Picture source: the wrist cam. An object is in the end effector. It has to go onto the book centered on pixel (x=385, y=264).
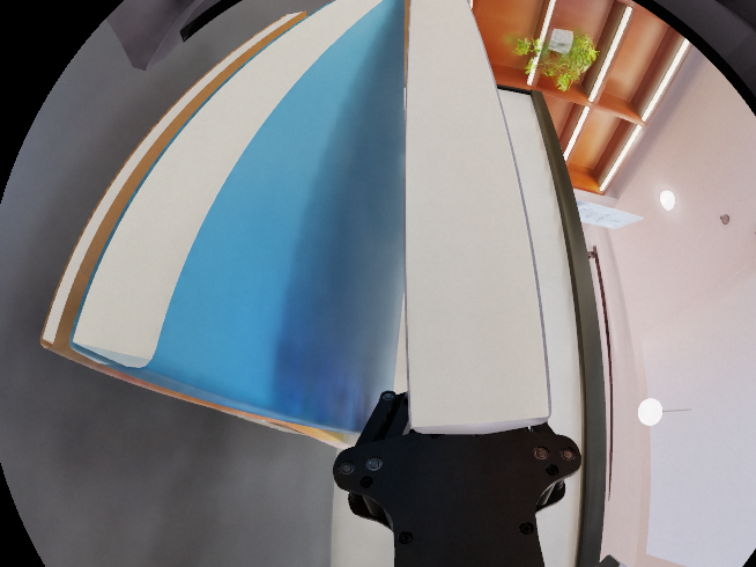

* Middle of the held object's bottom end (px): x=422, y=247
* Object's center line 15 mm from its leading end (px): x=449, y=245
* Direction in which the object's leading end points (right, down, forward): [-1.00, 0.05, -0.03]
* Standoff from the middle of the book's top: 17.5 mm
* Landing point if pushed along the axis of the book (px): x=391, y=245

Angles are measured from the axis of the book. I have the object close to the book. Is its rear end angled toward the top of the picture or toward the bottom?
Top

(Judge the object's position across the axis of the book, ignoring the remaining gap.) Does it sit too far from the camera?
Yes.

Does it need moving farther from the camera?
No.

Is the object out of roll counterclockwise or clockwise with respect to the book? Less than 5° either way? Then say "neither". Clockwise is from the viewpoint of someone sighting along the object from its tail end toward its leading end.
Counterclockwise

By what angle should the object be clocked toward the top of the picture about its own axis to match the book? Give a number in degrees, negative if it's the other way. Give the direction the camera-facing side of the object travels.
9.1

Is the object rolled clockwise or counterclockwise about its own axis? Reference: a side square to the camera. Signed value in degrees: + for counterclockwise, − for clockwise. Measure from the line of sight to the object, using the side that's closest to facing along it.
-26.6
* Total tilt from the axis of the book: 7.2°
